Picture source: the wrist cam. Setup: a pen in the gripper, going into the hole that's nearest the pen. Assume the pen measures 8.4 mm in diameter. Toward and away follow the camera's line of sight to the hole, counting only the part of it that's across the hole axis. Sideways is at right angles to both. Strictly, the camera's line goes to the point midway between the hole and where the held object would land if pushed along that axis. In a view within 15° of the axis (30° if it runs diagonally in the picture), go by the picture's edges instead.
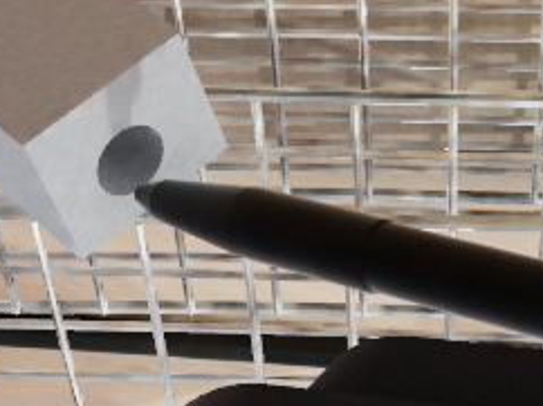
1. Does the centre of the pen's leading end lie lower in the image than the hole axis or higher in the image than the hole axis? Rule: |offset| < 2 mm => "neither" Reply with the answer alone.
lower

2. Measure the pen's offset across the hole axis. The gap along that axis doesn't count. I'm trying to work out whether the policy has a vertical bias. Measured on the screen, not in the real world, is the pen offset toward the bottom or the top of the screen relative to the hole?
Bottom

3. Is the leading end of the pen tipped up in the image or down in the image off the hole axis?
down

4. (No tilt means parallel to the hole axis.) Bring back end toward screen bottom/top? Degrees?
Toward screen bottom, 15°
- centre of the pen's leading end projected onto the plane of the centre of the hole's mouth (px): [120, 178]
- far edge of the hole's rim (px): [152, 178]
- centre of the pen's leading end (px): [138, 193]
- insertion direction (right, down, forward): [-0.66, -0.34, 0.67]
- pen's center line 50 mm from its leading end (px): [445, 276]
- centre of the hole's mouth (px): [130, 160]
